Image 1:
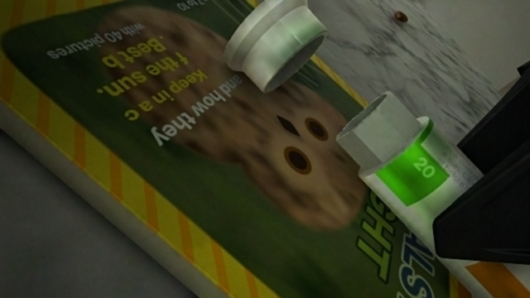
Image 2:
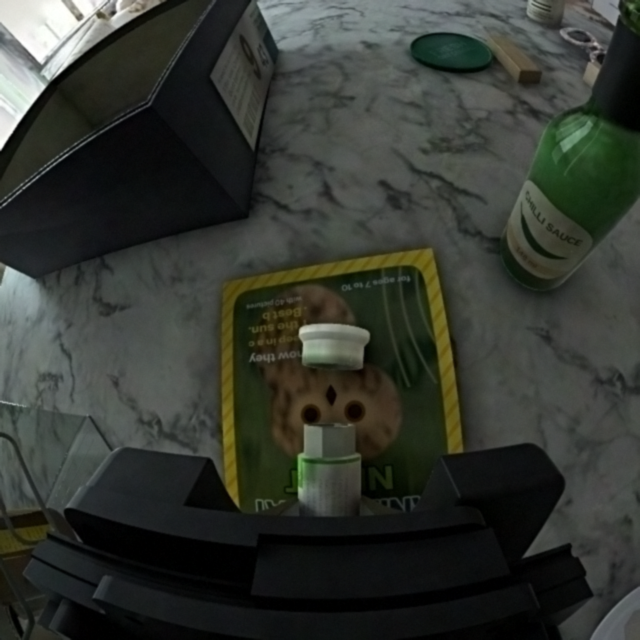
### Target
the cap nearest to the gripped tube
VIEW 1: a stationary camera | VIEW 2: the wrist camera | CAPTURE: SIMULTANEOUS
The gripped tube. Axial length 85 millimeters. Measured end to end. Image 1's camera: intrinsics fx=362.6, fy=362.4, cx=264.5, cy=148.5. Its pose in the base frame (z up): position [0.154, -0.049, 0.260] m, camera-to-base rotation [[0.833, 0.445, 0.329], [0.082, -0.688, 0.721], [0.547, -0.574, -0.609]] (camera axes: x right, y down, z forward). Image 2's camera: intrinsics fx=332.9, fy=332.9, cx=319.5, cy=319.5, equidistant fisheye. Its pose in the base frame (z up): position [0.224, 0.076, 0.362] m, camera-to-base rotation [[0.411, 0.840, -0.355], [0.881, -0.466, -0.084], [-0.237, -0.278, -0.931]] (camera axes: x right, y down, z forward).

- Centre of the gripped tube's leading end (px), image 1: [362, 115]
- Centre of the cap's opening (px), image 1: [295, 63]
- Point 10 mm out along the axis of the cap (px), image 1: [316, 85]
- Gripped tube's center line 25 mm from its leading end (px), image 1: [415, 171]
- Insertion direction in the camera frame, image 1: [-0.67, -0.74, 0.05]
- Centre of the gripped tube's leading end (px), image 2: [329, 424]
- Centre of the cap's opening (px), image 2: [332, 366]
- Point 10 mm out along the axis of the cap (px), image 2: [330, 387]
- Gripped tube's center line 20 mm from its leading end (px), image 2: [329, 467]
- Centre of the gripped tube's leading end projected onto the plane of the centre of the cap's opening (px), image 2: [333, 365]
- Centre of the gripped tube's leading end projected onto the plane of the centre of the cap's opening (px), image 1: [305, 53]
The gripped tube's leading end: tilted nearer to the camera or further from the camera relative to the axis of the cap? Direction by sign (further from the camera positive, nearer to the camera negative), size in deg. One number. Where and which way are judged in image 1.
-4.1
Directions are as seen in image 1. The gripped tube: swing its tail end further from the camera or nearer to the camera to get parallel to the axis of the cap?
Nearer
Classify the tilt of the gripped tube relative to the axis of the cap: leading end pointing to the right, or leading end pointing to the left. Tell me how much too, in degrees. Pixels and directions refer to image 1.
1.0 degrees left
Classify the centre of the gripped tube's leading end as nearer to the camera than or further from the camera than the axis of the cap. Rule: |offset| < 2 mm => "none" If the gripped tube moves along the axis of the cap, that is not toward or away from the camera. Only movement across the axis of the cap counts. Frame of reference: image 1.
none
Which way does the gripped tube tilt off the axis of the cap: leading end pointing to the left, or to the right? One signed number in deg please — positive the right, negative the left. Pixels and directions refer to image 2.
-4.3
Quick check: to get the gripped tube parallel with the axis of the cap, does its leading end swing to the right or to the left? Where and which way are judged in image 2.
Right
